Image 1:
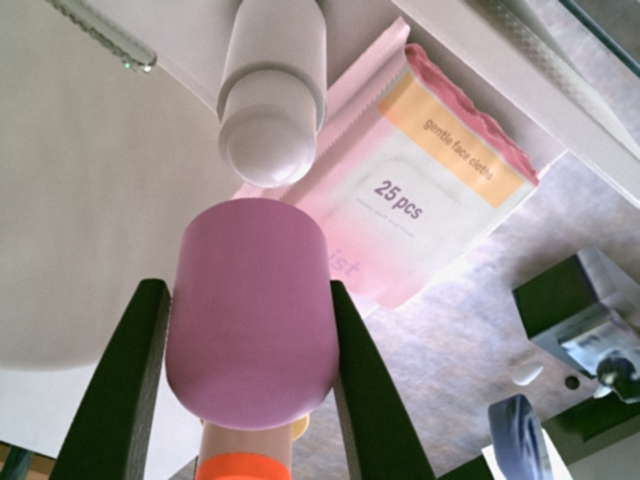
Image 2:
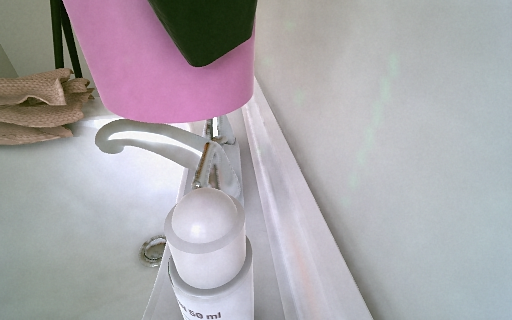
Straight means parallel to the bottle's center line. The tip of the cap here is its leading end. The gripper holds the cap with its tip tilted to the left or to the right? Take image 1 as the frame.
The tip is tilted to the left.
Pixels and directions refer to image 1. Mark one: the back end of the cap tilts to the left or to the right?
right
